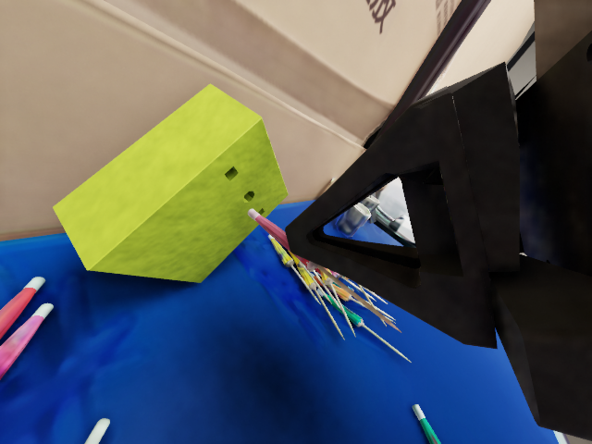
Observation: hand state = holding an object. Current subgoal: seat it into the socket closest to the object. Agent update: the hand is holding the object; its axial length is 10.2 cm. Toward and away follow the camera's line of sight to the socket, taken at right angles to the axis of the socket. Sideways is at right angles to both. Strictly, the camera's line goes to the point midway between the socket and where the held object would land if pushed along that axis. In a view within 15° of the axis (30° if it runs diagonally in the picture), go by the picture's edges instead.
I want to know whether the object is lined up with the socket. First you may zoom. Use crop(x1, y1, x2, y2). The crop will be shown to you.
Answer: crop(200, 160, 300, 260)
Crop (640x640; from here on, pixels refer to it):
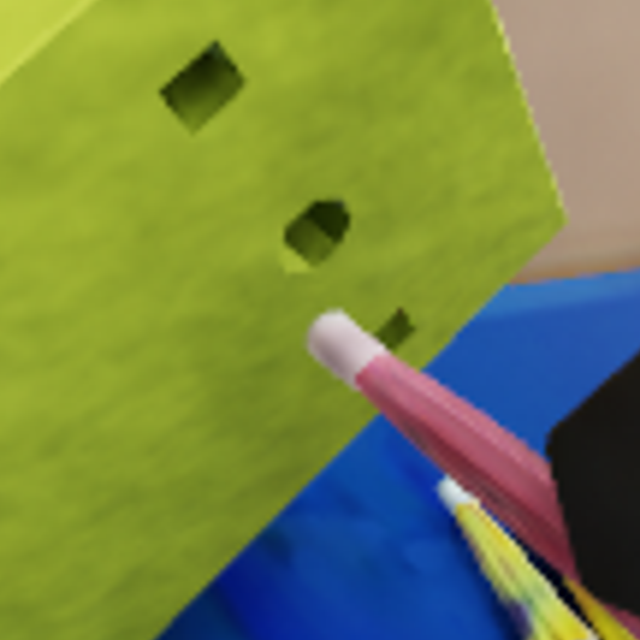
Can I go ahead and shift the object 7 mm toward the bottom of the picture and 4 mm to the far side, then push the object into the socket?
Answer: Not yet. That move goes the wrong way. Tilt the object's tail end 3° toward the bottom of the picture and 3° to the far side, pivoting on its leading end. Shift the object 7 mm toward the top of the picture and 4 mm to the far side. Then slide it straight in.
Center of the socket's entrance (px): [314, 236]
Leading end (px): [319, 328]
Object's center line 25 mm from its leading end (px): [498, 471]
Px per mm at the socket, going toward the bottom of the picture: 9.5
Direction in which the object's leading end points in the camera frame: [-0.75, -0.55, 0.38]
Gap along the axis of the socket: 10 mm
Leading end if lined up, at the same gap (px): [378, 292]
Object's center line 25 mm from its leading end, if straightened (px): [492, 487]
